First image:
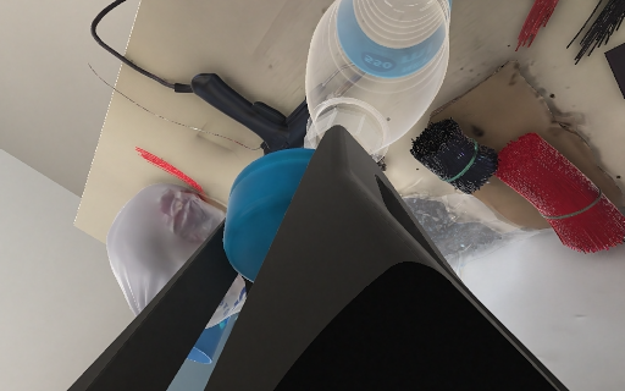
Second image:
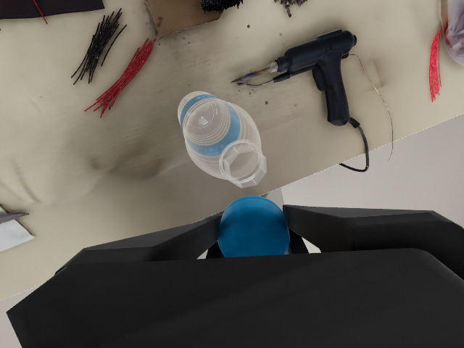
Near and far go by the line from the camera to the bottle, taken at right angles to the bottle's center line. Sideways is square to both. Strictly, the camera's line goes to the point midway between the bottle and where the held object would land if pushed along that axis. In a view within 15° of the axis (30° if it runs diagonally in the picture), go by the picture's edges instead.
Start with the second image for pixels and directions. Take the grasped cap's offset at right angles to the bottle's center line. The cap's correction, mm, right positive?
15.8 mm
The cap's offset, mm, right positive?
-15.8 mm
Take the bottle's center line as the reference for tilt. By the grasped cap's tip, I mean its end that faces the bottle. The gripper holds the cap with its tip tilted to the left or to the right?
The tip is tilted to the right.
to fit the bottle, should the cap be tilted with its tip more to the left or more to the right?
left
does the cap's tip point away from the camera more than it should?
yes
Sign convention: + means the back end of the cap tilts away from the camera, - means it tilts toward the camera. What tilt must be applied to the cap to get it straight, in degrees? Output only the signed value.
+18
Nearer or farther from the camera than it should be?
farther
